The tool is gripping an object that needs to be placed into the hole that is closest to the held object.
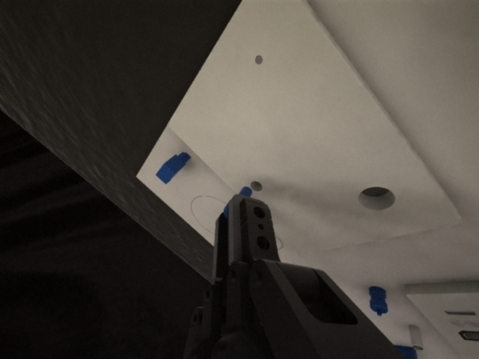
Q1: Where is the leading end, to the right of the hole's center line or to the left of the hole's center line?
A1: Left
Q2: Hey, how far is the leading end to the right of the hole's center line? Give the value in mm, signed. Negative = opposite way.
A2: -3.9
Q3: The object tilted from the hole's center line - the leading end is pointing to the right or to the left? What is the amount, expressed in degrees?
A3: Hard to tell from this view: somewhere between 8° left and 22° right. A closer look or another angle would help.
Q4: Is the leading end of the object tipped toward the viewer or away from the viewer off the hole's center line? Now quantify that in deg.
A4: Unclear from this view: somewhere between 2° toward and 30° away. A closer look or another angle would help.
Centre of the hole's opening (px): [256, 186]
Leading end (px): [247, 191]
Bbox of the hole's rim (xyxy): [250, 181, 262, 191]
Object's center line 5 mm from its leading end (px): [244, 194]
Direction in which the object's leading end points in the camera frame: [0.33, -0.45, 0.83]
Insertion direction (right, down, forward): [0.40, -0.58, 0.71]
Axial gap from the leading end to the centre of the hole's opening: 9.1 mm
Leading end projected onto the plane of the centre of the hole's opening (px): [251, 183]
